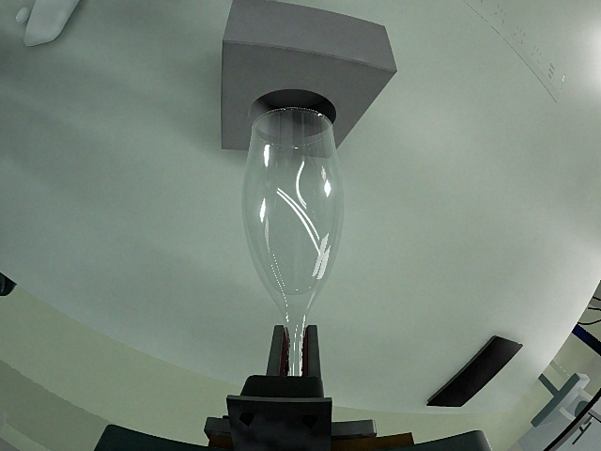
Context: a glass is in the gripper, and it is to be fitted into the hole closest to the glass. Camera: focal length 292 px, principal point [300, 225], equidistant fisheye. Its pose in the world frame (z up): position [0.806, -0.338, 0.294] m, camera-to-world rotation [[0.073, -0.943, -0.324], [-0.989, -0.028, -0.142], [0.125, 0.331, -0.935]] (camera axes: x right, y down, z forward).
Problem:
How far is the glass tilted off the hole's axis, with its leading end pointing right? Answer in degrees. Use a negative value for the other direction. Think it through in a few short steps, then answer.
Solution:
Leading end at [292, 128]
50 mm back along its center line: [292, 207]
If it were straight, that would be at [291, 206]
The difference has a component of 0.7 px right
At about 1.8 px/mm, that's 0.7 / 1.8 = 0.4 mm
Its rear end leans asin(0.4 / 50) = 0° that way
=> 0

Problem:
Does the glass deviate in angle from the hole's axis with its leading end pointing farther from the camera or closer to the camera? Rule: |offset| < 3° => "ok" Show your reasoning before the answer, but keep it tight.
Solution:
If it were straight, the glass would be seen about 58° from end-on
It's seen about 60° from end-on
Its rear end leans 60 - 58 = 2° farther from the camera, so its leading end points closer to the camera
=> ok

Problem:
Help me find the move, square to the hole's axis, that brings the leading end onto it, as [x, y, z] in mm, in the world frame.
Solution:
[-6.8, -1.4, -10.7]

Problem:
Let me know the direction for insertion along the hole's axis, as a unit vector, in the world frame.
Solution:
[0.84, 0.00, -0.54]

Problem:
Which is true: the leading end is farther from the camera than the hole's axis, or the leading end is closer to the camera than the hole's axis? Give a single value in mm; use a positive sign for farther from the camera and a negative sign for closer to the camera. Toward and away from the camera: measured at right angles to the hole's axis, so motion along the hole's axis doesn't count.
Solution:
-12.7

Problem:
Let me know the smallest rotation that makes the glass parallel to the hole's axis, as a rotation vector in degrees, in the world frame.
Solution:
[0, 3, -1]
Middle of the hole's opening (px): [292, 116]
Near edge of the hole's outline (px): [292, 88]
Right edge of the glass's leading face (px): [332, 129]
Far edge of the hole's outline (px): [292, 138]
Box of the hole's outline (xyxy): [248, 88, 336, 138]
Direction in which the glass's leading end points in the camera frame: [-0.01, -0.98, 0.18]
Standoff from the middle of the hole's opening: 17.8 mm
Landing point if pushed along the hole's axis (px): [292, 105]
